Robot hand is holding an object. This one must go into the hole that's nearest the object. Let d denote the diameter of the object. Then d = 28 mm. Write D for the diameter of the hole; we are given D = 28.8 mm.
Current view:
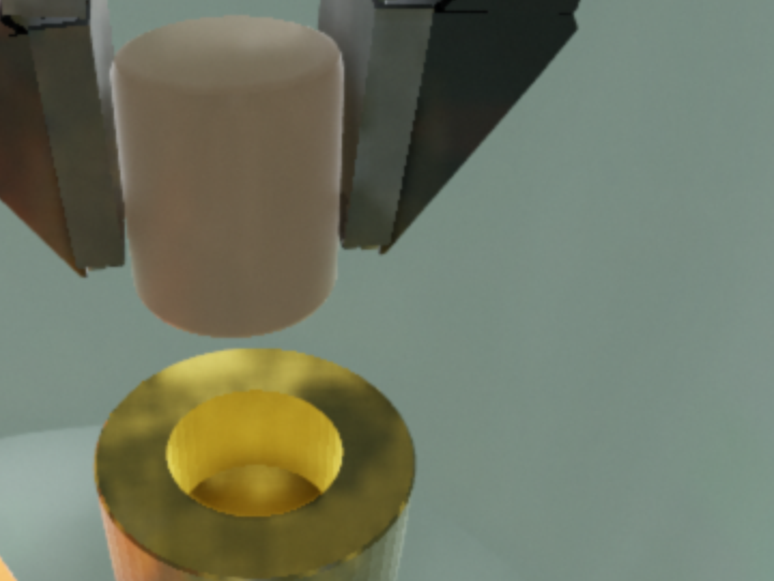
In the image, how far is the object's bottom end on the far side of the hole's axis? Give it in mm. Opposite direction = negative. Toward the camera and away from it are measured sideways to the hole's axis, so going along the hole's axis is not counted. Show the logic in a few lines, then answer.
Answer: Leading end at (235, 280), hole at (254, 449)
Gap along the axis ≈ 34.7 mm
Pushed straight in, it lands at (240, 455)
Its miss has a component of 5.9 px to the near side
Scale that way ≈ 4.4 px/mm
Offset = 5.9 / 4.4 = 1.3 mm
Answer: -1.3
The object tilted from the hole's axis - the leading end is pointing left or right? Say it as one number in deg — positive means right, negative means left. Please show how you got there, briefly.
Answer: Leading end at (235, 280)
30 mm back along its center line: (227, 77)
If it were straight, that would be at (230, 77)
The difference has a component of 2.7 px left
At about 8.3 px/mm, that's 2.7 / 8.3 = 0.3 mm
Its top leans asin(0.3 / 30) = 1° that way, so its leading end points right
Answer: 1
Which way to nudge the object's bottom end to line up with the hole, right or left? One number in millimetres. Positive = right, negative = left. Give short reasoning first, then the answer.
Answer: Leading end at (235, 280), hole at (254, 449)
Gap along the axis ≈ 34.7 mm
Pushed straight in, it lands at (240, 455)
Its miss has a component of 14.1 px left
Scale that way ≈ 6.11 px/mm
Offset = 14.1 / 6.11 = 2.3 mm
Answer: 2.3
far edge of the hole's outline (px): (252, 390)
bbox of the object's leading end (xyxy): [135, 228, 335, 343]
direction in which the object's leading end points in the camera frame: [0.01, 0.78, 0.62]
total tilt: 1°
